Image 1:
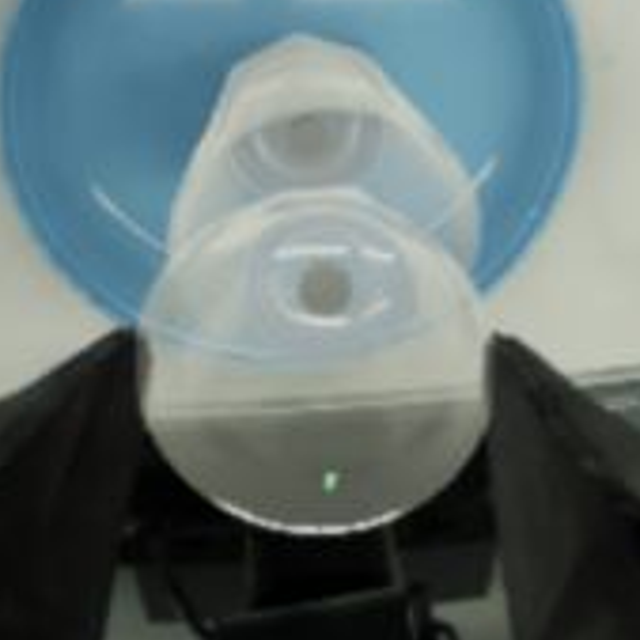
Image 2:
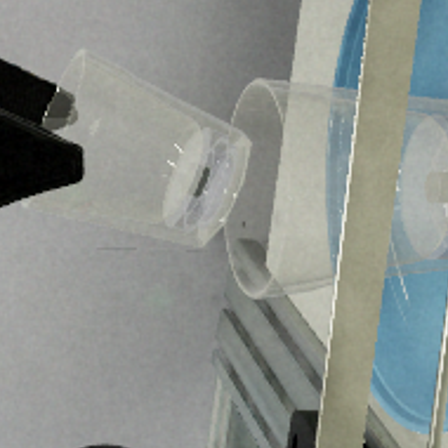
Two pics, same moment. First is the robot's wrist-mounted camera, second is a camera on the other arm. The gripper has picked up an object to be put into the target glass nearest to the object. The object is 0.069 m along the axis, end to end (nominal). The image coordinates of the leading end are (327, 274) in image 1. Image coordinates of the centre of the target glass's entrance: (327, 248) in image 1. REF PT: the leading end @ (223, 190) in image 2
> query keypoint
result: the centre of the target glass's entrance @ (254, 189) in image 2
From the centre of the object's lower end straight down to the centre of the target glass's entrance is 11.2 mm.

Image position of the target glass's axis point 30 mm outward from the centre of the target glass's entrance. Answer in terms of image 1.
(339, 318)

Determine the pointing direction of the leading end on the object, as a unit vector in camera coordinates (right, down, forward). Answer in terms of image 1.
[-0.03, -0.17, 0.99]

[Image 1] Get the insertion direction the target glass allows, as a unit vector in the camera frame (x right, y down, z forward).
[-0.15, -0.47, 0.87]

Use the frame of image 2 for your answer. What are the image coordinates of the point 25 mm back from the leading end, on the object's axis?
(161, 167)

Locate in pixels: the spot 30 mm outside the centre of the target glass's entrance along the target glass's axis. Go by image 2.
(174, 190)

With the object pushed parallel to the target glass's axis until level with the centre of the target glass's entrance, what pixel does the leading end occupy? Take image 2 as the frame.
(253, 189)

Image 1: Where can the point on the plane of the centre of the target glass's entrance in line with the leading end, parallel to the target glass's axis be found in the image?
(323, 250)

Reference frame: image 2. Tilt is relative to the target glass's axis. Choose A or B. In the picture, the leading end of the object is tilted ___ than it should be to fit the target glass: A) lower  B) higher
A

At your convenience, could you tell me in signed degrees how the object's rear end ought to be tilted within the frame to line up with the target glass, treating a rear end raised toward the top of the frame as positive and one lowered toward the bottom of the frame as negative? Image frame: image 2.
-20°
